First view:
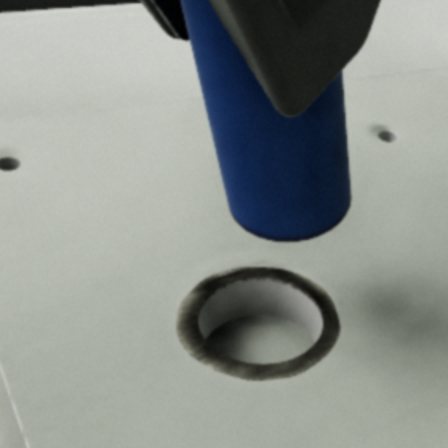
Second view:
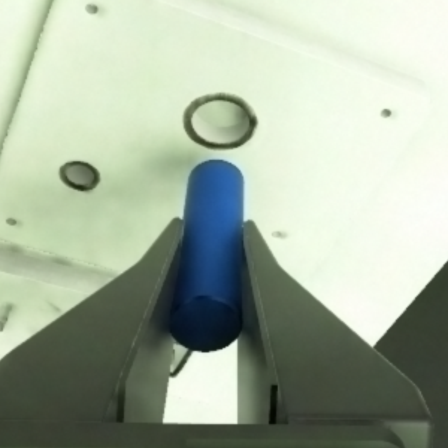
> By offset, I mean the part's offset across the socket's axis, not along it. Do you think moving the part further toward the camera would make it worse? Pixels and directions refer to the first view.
No

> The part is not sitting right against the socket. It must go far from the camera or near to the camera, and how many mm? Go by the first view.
Near to the camera, by 3.4 mm.

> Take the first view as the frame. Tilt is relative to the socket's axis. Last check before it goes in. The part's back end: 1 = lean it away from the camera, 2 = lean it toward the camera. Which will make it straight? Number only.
1

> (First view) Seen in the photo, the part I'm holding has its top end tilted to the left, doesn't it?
Yes

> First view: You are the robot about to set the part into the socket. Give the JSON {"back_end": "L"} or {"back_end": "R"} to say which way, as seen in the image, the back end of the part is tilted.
{"back_end": "L"}

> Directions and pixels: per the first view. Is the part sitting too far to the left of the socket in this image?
No
